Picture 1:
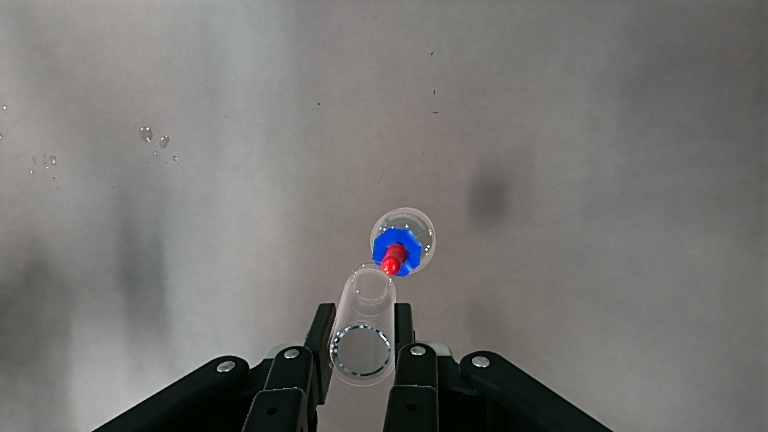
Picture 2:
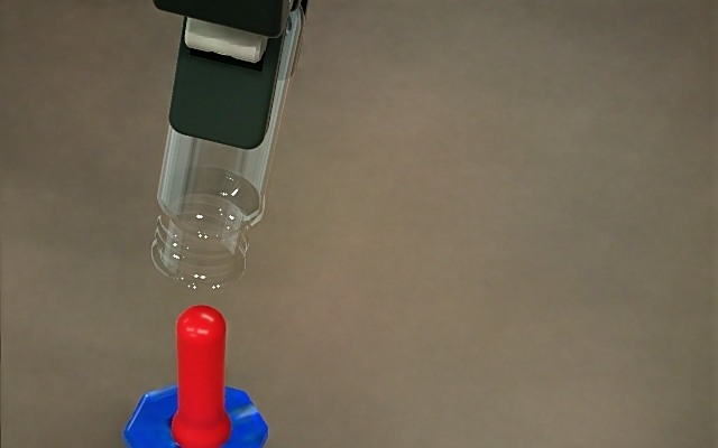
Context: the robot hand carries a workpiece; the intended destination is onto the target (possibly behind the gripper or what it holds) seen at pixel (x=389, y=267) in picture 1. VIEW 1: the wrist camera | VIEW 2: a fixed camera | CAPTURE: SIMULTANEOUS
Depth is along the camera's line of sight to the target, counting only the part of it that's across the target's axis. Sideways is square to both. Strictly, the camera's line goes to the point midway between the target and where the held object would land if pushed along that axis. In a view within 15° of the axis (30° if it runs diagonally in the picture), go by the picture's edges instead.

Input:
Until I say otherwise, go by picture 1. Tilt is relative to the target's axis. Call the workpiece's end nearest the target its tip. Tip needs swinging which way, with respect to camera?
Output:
Away from the camera.
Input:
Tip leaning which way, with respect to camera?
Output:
Toward the camera.
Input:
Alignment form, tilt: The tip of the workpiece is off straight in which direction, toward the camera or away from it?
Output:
The tip is off straight by 3° toward the camera.
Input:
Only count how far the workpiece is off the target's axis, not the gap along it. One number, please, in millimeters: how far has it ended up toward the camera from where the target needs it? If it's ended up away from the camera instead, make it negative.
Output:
-4.8 mm
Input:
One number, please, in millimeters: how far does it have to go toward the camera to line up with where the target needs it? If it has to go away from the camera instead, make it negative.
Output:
+4.8 mm
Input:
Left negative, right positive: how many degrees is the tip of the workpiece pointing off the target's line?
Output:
-10°
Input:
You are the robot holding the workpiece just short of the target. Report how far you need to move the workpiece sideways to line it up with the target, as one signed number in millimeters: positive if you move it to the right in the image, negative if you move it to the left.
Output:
+5.7 mm
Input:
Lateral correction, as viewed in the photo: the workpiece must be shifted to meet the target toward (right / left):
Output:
Right
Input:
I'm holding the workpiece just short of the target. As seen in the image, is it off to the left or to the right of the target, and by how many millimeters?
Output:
To the left, 5.7 mm
